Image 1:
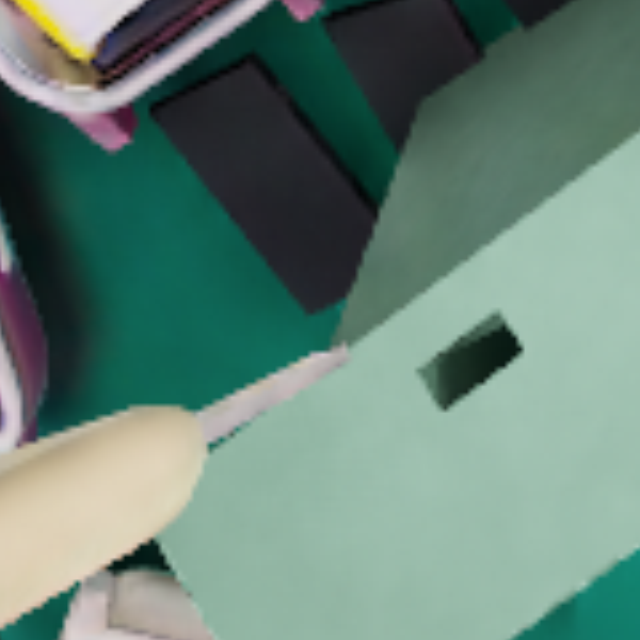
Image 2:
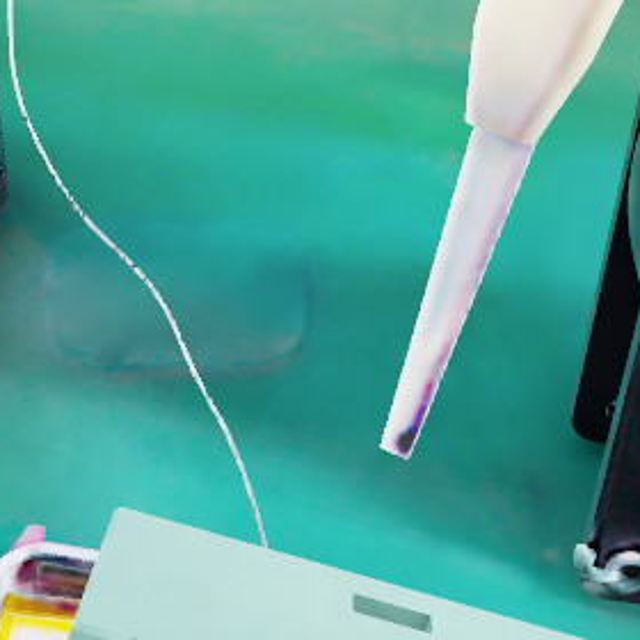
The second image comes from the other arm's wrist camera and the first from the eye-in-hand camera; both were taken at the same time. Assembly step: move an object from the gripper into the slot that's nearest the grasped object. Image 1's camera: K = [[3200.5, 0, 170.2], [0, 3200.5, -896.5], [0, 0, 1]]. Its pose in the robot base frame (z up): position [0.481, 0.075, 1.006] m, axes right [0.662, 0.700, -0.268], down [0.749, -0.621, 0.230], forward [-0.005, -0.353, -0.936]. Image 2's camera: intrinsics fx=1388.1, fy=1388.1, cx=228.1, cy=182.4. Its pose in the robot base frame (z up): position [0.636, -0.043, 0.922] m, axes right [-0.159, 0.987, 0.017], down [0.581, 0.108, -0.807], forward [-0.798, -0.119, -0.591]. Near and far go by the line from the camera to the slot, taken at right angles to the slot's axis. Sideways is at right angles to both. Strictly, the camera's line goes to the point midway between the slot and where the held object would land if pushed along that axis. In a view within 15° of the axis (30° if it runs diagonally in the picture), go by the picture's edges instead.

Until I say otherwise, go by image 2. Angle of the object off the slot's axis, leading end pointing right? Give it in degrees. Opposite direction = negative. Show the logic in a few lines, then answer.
Leading end at [394, 452]
30 mm back along its center line: [501, 139]
If it were straight, that would be at [495, 136]
The difference has a component of 6.3 px right
At about 12.02 px/mm, that's 6.3 / 12.02 = 0.5 mm
Its tail end leans asin(0.5 / 30) = 1° that way, so its leading end points left
Answer: -1
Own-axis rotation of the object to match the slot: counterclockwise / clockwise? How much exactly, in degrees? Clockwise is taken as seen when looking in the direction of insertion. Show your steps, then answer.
Across its leading end, its midline runs from [380, 446] to [409, 458]
Matched to the slot, that would run from [379, 448] to [409, 456]
So it's rolled about 16° clockwise
Answer: 16° counterclockwise
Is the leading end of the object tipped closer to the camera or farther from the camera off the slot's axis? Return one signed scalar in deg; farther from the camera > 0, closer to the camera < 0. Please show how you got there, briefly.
If it were straight, the object would be seen about 68° from end-on
It's seen about 67° from end-on
Its tail end leans 68 - 67 = 1° closer to the camera, so its leading end points farther from the camera
Answer: +1
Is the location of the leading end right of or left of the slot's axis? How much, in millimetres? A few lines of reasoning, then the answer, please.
Leading end at [394, 452], slot at [392, 613]
Gap along the axis ≈ 12.9 mm
Pushed straight in, it lands at [354, 577]
Its miss has a component of 46.7 px left
Scale that way ≈ 11.27 px/mm
Offset = 46.7 / 11.27 = 4.1 mm
Answer: 4.1 mm left
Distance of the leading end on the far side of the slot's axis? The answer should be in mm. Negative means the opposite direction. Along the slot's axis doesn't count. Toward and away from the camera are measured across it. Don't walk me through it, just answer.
+3.9
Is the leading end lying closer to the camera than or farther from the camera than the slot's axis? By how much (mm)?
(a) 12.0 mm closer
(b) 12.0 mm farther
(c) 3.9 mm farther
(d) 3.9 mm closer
c
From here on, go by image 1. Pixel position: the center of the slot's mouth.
[470, 361]
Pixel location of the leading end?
[330, 358]
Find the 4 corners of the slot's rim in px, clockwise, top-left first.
[415, 370], [498, 309], [525, 351], [442, 413]
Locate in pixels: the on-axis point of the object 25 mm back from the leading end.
[195, 430]
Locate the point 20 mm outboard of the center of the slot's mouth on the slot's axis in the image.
[375, 410]
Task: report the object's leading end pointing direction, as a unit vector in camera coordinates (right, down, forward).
[0.35, 0.19, 0.91]
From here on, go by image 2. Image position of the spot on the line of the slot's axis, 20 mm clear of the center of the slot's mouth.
[458, 411]
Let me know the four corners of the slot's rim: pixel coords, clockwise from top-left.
[352, 592], [430, 615], [433, 634], [352, 611]
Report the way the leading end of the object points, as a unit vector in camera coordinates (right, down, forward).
[-0.27, 0.93, 0.26]
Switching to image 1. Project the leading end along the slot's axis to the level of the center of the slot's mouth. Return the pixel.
[393, 330]
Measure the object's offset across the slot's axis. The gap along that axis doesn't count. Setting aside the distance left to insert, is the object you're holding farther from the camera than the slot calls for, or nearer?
Farther
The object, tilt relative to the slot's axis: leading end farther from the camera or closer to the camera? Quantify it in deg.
1° farther
